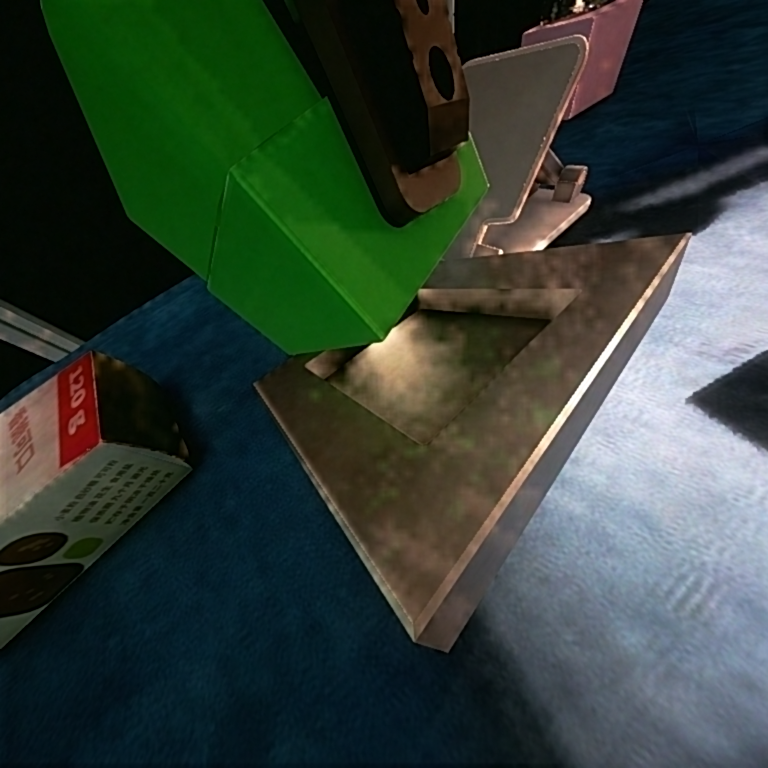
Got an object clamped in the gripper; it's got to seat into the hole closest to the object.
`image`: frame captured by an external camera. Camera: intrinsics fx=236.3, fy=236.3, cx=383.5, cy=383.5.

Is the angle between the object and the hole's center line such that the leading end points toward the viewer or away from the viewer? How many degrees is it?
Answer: Away, 1°
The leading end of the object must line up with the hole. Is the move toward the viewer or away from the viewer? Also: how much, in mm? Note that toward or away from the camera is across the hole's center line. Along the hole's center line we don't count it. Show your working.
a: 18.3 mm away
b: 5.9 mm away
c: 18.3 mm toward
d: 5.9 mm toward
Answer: Leading end at (372, 287), hole at (417, 334)
Gap along the axis ≈ 15.1 mm
Pushed straight in, it lands at (386, 323)
Its miss has a component of 21.4 px away from the viewer
Scale that way ≈ 1.17 px/mm
Offset = 21.4 / 1.17 = 18.3 mm
Answer: c
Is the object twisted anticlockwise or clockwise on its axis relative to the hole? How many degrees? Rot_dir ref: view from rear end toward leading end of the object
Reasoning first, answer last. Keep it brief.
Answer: Across its leading end, its midline runs from (323, 352) to (410, 236)
Matched to the hole, that would run from (317, 352) to (419, 231)
So it's rolled about 10° anticlockwise
Answer: Anticlockwise, 10°
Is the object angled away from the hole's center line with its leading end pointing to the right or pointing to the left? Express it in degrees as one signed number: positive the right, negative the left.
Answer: 17
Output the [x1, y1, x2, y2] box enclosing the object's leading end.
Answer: [290, 188, 490, 356]
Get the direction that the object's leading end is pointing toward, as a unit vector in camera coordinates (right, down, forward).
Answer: [0.61, 0.59, 0.53]
